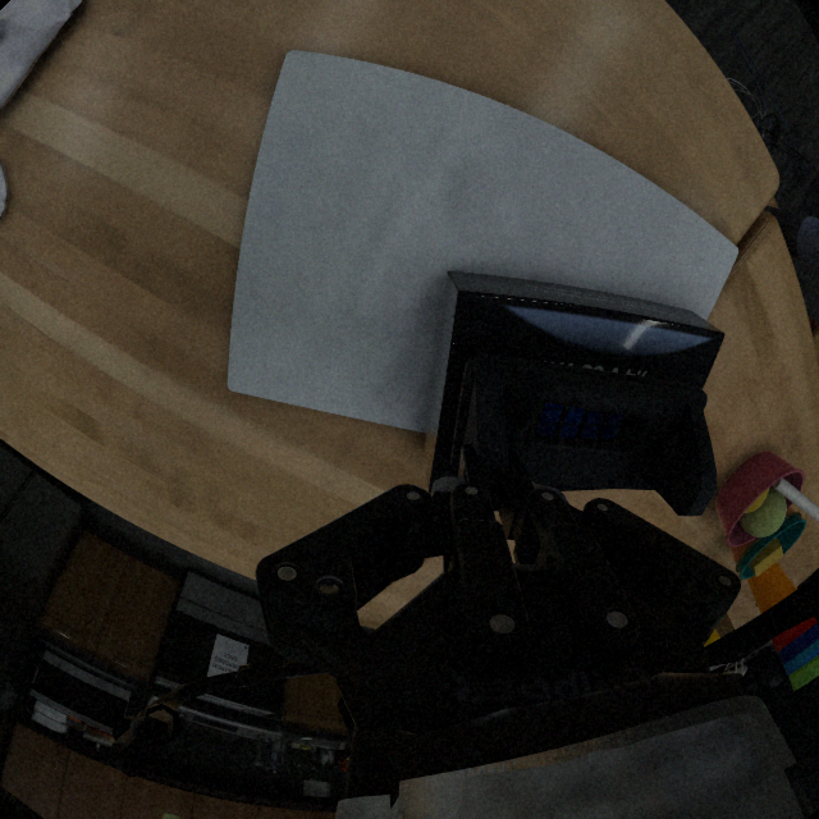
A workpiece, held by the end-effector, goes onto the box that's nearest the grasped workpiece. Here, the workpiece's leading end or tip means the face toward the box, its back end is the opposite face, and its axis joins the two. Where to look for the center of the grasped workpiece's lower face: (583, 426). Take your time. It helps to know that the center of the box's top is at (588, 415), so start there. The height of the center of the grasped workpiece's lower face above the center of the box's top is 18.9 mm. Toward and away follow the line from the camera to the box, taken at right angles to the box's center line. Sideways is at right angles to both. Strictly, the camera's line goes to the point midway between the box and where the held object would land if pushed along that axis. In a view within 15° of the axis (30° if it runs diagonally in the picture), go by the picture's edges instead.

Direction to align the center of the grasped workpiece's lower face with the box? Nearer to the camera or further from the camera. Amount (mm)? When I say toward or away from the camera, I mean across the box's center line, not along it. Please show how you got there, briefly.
Leading end at (583, 426), box at (588, 415)
Gap along the axis ≈ 18.9 mm
Pushed straight on, it lands at (570, 405)
Its miss has a component of 17.9 px nearer to the camera
Scale that way ≈ 1.26 px/mm
Offset = 17.9 / 1.26 = 14.2 mm
Answer: Further, 14.2 mm
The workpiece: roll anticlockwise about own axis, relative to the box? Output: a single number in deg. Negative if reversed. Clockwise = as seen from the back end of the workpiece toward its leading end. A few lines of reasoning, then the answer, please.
Across its leading end, its midline runs from (456, 412) to (682, 436)
Matched to the box, that would run from (456, 412) to (682, 436)
So it's rolled about 0°
Answer: 0
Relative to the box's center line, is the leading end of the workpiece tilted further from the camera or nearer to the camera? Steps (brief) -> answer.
Leading end at (583, 426)
50 mm back along its center line: (615, 492)
If it were straight, that would be at (625, 494)
The difference has a component of 6.3 px nearer to the camera
At about 1.23 px/mm, that's 6.3 / 1.23 = 5.1 mm
Its back end leans asin(5.1 / 50) = 6° that way, so its leading end points further from the camera
Answer: Further
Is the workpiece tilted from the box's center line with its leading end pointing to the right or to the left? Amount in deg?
Right, 4 degrees
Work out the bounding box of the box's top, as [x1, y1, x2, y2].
[429, 292, 726, 494]
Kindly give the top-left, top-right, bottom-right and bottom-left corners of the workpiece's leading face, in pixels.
(467, 349), (705, 386), (658, 481), (446, 466)
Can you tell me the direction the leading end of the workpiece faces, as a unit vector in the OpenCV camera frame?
[0.07, -0.54, 0.84]
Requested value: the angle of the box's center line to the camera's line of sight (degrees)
45 degrees
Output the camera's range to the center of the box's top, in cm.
23.6 cm
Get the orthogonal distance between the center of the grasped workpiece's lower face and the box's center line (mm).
15.1 mm
